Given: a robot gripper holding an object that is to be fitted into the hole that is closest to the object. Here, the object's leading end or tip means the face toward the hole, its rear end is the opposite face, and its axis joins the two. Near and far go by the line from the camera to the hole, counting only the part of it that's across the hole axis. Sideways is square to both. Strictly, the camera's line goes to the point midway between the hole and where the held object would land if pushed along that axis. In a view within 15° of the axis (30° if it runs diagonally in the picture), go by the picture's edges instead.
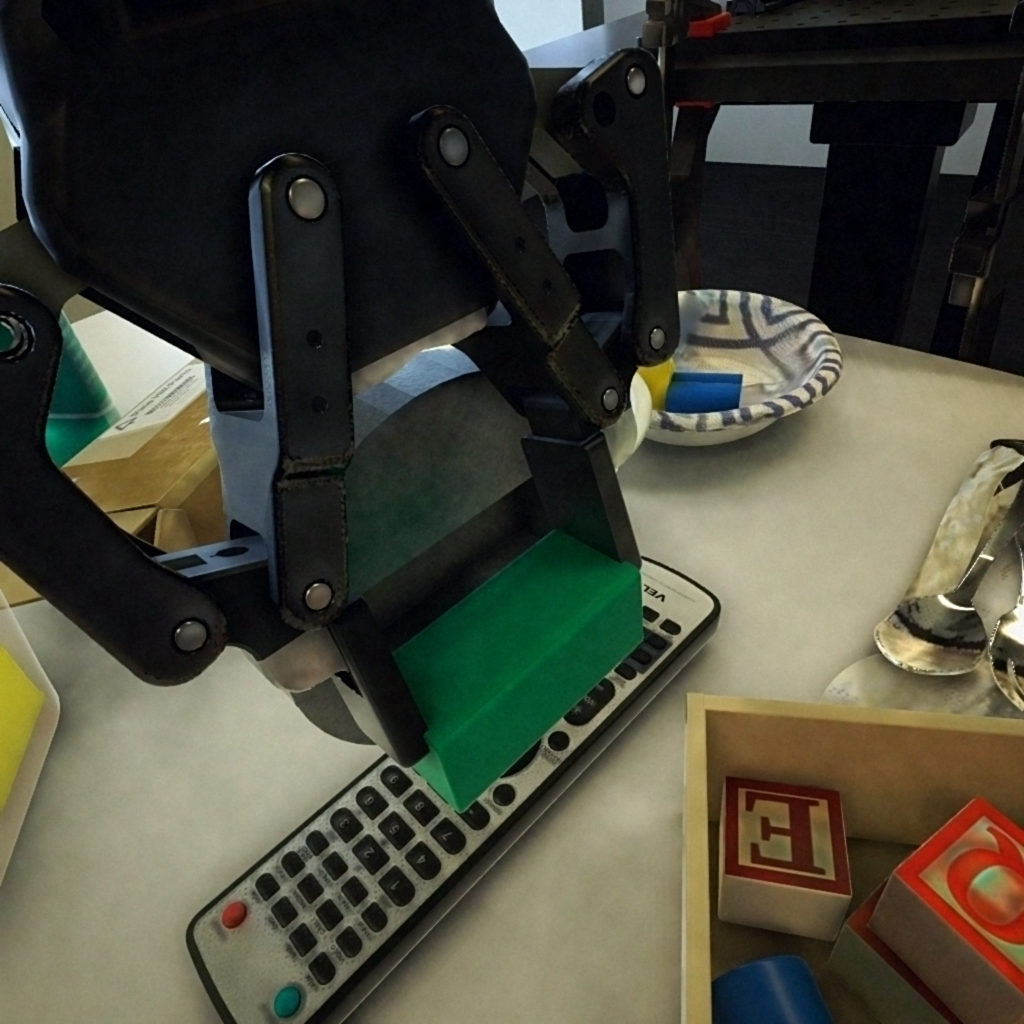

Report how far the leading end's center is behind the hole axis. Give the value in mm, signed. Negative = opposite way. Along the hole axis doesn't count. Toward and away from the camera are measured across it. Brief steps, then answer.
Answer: Leading end at (475, 628), hole at (469, 569)
Gap along the axis ≈ 16.8 mm
Pushed straight in, it lands at (431, 596)
Its miss has a component of 14.8 px toward the viewer
Scale that way ≈ 2.43 px/mm
Offset = 14.8 / 2.43 = 6.1 mm
Answer: -6.1
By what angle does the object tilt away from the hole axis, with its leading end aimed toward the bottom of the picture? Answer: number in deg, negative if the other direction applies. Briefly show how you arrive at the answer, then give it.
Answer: Leading end at (475, 628)
20 mm back along its center line: (534, 672)
If it were straight, that would be at (534, 673)
The difference has a component of 0.6 px toward the top of the picture
At about 4.57 px/mm, that's 0.6 / 4.57 = 0.1 mm
Its rear end leans asin(0.1 / 20) = 0° that way
Answer: 0
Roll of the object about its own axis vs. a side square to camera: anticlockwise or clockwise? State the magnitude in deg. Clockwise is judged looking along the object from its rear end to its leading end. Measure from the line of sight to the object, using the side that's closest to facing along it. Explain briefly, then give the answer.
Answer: Across its leading end, its midline runs from (373, 710) to (561, 560)
Square to the camera, that would run from (398, 735) to (548, 528)
So it's rolled about 25° clockwise
Answer: Clockwise, 25 degrees
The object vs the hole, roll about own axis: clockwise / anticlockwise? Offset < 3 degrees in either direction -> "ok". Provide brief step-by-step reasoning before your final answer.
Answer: Across its leading end, its midline runs from (373, 710) to (561, 560)
Matched to the hole, that would run from (373, 709) to (561, 560)
So it's rolled about 1° anticlockwise
Answer: ok
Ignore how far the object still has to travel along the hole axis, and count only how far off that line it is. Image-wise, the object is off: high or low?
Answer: Low
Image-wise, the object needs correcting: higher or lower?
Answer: Higher
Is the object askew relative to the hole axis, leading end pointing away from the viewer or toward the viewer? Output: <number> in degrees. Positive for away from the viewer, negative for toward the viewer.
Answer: 1
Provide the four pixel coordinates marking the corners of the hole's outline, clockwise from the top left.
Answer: (354, 598), (548, 465), (557, 546), (385, 680)
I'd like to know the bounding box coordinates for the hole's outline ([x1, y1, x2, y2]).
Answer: [354, 465, 557, 680]
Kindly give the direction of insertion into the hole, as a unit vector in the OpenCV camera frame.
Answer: [-0.69, -0.39, 0.61]
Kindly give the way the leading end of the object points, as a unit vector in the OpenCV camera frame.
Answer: [-0.69, -0.38, 0.62]
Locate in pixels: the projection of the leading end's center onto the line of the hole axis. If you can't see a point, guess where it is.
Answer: (513, 599)
